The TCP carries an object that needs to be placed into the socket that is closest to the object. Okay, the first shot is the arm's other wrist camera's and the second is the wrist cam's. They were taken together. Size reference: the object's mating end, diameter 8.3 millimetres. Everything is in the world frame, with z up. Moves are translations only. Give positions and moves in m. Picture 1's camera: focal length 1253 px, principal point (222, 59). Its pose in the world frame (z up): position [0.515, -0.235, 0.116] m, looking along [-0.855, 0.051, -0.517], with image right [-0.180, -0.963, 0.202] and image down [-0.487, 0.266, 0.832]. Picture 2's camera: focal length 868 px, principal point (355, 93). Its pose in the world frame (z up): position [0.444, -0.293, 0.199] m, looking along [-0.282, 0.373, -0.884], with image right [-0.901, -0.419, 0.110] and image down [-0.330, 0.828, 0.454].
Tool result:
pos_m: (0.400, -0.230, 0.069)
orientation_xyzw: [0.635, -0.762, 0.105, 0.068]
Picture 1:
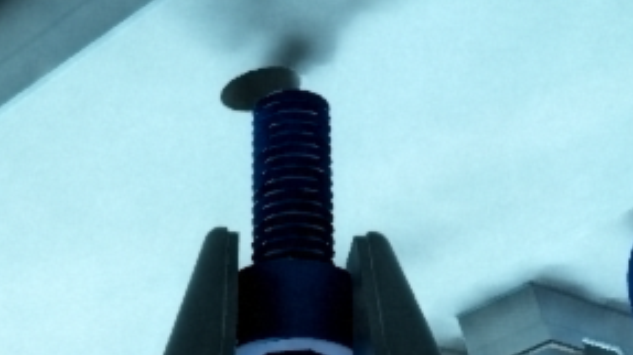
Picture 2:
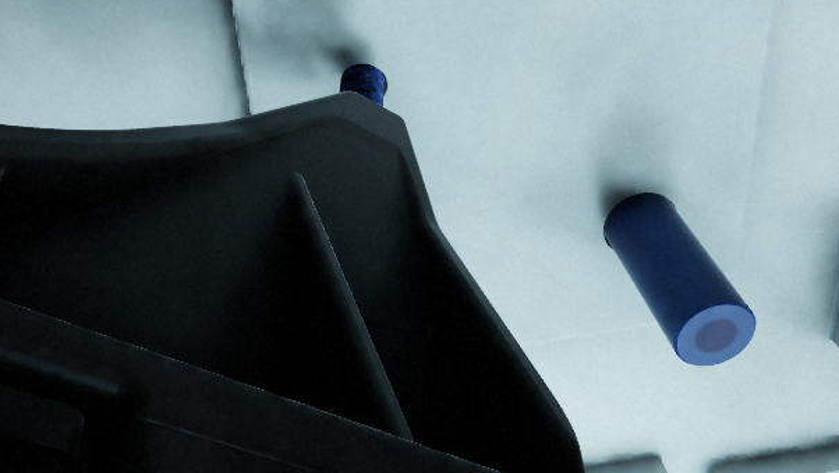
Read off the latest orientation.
[0.635, -0.762, 0.105, 0.068]
